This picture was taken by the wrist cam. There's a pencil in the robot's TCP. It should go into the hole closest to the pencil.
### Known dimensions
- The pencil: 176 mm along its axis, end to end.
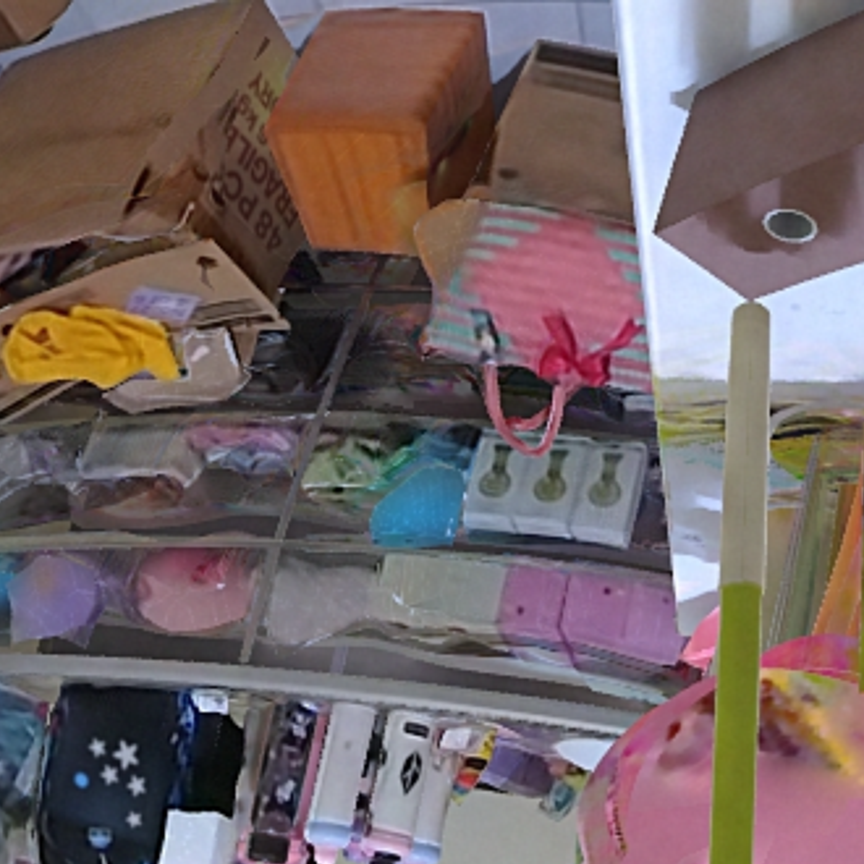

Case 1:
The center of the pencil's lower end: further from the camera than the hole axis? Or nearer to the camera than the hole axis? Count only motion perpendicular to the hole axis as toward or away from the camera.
further
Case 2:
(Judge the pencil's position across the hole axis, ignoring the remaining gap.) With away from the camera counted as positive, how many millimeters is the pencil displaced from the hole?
6.4 mm
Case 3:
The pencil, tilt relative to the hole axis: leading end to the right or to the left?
left
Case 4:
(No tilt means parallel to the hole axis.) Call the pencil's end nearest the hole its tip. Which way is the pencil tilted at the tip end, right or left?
Left
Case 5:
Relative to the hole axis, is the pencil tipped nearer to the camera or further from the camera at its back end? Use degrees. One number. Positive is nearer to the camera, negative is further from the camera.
5
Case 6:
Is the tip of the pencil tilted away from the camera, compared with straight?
Yes
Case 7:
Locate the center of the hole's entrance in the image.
[790, 225]
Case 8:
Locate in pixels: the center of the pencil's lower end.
[751, 309]
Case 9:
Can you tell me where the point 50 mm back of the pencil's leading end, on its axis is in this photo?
[743, 524]
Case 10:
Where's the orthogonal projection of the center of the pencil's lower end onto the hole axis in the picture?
[775, 294]
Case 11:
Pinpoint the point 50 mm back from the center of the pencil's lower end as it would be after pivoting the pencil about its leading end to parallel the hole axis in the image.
[704, 529]
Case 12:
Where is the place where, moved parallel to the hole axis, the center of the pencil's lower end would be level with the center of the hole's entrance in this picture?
[767, 240]
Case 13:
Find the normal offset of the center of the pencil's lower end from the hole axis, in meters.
0.0074 m
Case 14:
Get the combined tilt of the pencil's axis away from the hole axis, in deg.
9°
